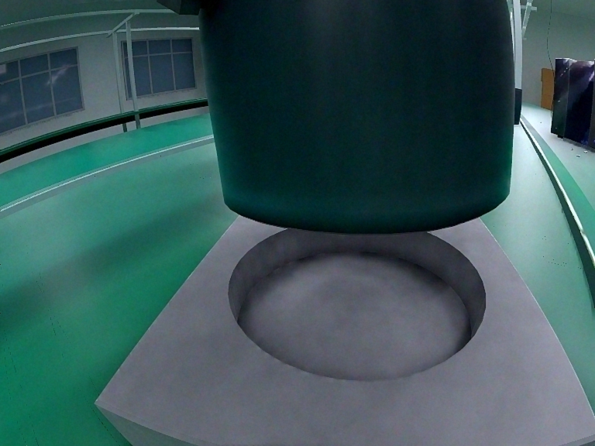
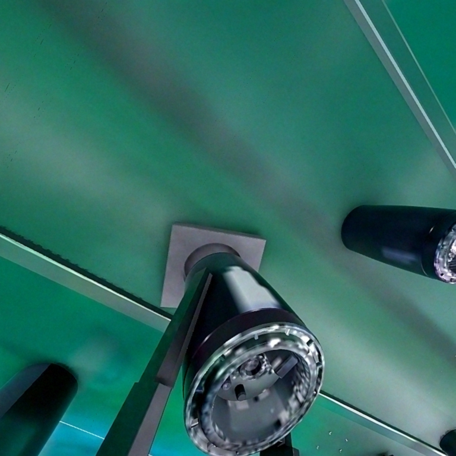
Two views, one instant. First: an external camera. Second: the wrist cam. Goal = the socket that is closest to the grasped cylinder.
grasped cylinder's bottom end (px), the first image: (366, 181)
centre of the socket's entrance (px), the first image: (358, 273)
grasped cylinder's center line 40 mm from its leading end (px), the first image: (354, 20)
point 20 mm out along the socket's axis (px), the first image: (362, 204)
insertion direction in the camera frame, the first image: [0.05, 0.90, 0.43]
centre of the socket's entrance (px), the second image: (214, 272)
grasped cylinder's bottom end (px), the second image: (220, 285)
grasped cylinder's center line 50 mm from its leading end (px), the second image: (235, 322)
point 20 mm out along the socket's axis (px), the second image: (215, 281)
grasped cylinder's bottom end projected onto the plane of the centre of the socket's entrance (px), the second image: (217, 273)
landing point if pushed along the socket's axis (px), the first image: (362, 264)
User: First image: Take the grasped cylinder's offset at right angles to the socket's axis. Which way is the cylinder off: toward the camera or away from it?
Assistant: Away from the camera, 4.2 mm.
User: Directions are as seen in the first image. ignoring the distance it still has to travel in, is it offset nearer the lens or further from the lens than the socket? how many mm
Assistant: further from the lens, 4.2 mm
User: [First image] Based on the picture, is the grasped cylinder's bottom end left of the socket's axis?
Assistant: no
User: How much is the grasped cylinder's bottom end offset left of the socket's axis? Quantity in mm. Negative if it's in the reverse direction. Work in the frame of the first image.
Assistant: -0.7
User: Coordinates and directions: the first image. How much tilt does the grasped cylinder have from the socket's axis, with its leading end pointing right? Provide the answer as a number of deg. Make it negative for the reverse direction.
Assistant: 4
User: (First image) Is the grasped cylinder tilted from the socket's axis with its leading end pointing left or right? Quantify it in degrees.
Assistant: right, 4°
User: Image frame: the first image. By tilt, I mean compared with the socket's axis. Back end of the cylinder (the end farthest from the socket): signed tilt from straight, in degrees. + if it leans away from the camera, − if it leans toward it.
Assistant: 5°
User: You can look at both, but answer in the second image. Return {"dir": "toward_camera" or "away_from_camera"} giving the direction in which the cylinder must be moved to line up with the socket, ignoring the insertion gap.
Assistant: {"dir": "toward_camera"}
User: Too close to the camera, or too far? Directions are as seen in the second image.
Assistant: Too far.
